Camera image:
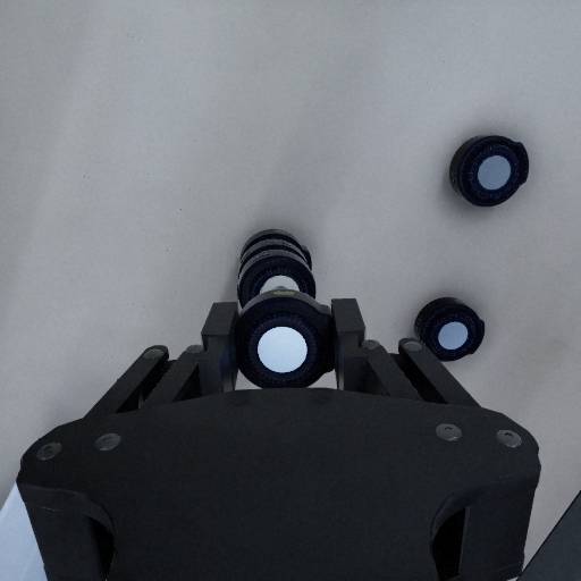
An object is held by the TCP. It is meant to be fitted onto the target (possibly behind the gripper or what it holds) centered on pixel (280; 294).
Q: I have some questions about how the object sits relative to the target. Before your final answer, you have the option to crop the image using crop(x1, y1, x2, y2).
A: crop(210, 230, 390, 410)
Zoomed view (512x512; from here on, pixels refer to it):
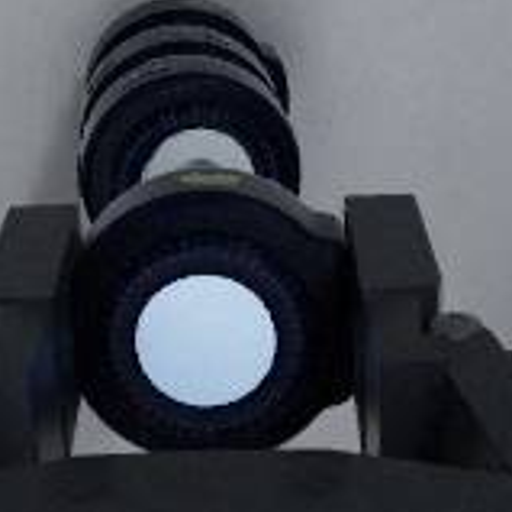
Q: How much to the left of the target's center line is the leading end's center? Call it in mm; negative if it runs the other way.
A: 0.8
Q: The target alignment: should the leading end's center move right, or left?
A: Right
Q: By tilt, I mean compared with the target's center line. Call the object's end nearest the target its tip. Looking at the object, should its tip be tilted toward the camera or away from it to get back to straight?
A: toward
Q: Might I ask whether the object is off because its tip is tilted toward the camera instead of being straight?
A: No
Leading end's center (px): [217, 297]
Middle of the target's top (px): [200, 184]
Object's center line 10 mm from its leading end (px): [215, 332]
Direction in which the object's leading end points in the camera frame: [0.01, -0.27, 0.96]
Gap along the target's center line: 35.3 mm
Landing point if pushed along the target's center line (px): [194, 183]
